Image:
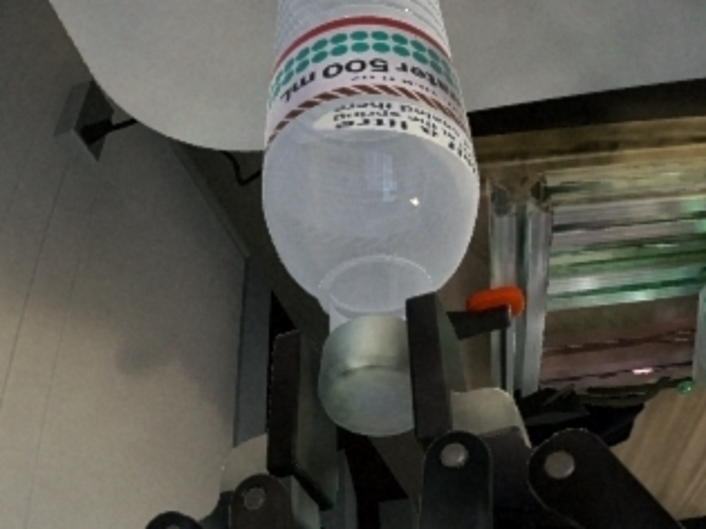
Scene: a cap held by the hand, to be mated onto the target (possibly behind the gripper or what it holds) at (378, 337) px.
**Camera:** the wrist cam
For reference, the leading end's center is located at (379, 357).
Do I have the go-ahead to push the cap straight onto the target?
No. Swing the cap's tail end 4 deg right and 13 deg away from the camera, pivoting on its leading end. Shift the cap 6 mm away from the camera. Then guide it straight on.
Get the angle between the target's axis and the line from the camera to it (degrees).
57 deg
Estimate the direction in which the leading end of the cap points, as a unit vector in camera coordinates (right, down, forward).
[0.06, -0.67, 0.74]
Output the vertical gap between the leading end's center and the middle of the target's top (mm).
9 mm
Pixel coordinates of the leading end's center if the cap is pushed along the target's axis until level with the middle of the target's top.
(377, 324)
